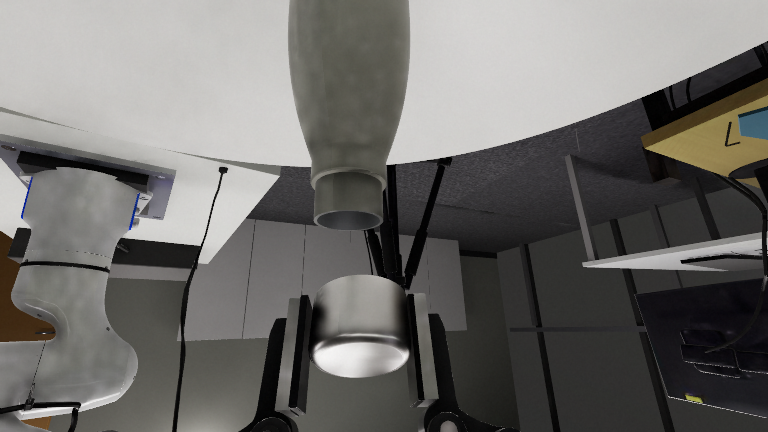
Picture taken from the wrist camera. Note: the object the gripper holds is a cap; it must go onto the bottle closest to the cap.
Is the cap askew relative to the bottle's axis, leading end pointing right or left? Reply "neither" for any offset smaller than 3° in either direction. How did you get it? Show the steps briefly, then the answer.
Leading end at (361, 299)
20 mm back along its center line: (361, 344)
If it were straight, that would be at (361, 349)
The difference has a component of 0.4 px left
At about 2.53 px/mm, that's 0.4 / 2.53 = 0.2 mm
Its rear end leans asin(0.2 / 20) = 1° that way, so its leading end points right
=> neither

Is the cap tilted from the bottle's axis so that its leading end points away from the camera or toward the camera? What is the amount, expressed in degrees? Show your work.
If it were straight, the cap would be seen about 86° from end-on
It's seen about 58° from end-on
Its rear end leans 86 - 58 = 28° toward the camera, so its leading end points away from the camera
=> away, 28°

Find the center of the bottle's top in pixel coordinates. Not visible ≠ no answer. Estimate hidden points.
(348, 221)

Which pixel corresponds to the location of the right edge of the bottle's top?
(383, 221)

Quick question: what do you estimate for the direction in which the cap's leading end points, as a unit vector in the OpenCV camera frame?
[-0.05, -0.69, 0.72]

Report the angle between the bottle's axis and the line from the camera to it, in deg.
72°

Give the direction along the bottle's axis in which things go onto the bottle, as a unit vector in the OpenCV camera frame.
[-0.02, -0.95, 0.32]

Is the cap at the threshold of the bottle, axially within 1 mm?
no

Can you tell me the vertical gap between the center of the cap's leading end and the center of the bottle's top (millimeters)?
35.1 mm

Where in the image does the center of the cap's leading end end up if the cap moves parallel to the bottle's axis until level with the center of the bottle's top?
(361, 221)

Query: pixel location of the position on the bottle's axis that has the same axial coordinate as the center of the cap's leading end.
(347, 299)
